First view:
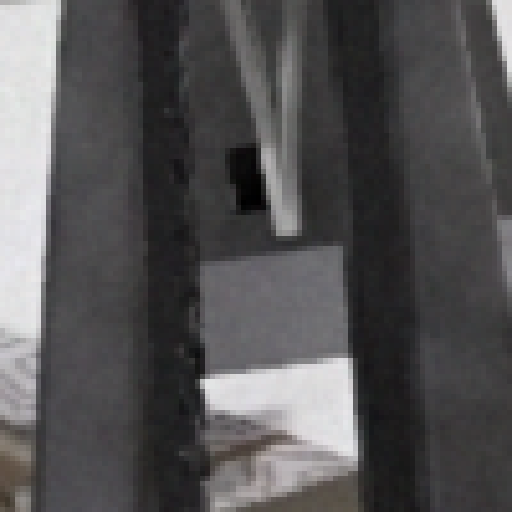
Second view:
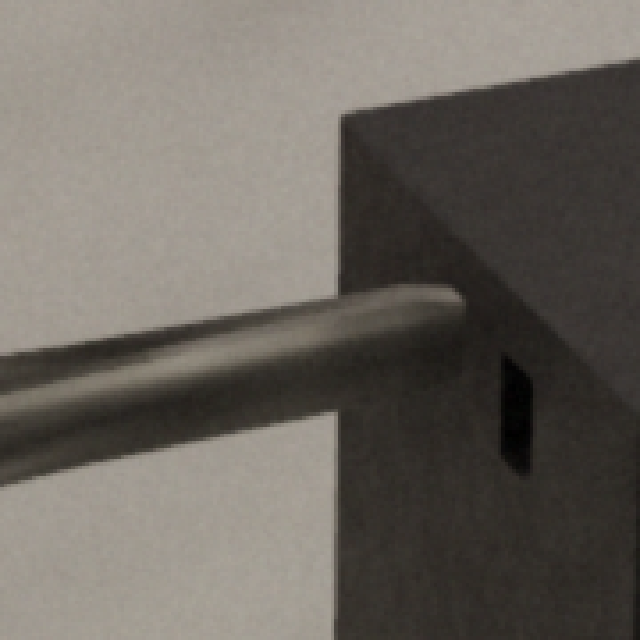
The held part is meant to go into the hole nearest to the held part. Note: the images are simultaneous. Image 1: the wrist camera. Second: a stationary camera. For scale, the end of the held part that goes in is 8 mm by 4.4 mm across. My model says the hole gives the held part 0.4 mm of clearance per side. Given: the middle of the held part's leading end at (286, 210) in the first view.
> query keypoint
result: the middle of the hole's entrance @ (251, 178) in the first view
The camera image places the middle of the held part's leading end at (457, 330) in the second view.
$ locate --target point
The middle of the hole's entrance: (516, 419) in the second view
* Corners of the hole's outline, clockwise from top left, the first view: (225, 148), (268, 142), (278, 208), (234, 214)
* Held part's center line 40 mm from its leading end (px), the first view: (268, 33)
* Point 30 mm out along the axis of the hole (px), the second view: (140, 497)
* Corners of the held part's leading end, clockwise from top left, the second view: (451, 282), (465, 299), (462, 377), (448, 360)
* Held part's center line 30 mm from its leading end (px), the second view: (76, 406)
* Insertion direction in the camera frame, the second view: [0.90, -0.16, 0.41]
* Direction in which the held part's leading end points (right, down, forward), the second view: [0.90, -0.16, 0.40]
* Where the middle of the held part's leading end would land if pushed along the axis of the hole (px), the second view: (498, 321)
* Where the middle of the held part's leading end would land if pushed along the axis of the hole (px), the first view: (287, 222)
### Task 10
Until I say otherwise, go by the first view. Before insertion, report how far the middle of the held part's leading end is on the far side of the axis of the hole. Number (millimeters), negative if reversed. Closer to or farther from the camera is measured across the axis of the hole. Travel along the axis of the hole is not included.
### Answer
-6.5
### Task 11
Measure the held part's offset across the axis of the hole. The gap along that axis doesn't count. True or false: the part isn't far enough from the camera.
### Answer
True
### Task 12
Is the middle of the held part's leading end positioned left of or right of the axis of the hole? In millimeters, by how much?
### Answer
Right, 3.5 mm
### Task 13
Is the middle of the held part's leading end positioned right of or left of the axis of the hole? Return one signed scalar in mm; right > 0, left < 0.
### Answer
3.5
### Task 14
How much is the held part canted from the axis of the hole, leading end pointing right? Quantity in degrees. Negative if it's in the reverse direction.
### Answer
-1
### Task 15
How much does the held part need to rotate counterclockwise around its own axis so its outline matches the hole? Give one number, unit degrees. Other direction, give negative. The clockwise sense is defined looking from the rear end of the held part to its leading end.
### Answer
4
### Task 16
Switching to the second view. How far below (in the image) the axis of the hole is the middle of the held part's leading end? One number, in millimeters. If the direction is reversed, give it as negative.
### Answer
-7.3
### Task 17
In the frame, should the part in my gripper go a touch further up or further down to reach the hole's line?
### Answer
down
